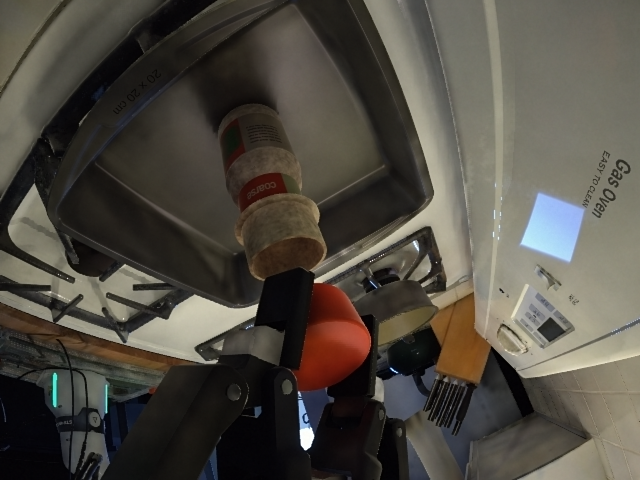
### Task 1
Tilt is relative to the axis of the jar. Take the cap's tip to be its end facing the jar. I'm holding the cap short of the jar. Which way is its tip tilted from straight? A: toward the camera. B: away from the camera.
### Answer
B

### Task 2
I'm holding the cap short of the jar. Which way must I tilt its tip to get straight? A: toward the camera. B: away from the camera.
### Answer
A

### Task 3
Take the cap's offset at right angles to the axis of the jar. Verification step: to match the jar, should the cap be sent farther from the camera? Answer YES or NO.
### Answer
NO

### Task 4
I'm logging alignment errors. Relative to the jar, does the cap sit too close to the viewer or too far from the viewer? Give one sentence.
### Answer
It sits too far from the viewer.

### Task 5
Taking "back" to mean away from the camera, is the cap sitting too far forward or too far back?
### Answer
too far back

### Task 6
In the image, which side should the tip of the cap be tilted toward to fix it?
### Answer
Right

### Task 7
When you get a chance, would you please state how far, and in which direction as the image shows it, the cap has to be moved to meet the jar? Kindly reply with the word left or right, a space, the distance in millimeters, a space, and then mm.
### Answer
right 0.9 mm

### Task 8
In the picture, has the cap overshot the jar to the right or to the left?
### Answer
It has overshot to the left.

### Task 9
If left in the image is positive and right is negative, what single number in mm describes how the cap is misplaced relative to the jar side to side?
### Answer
+0.9 mm
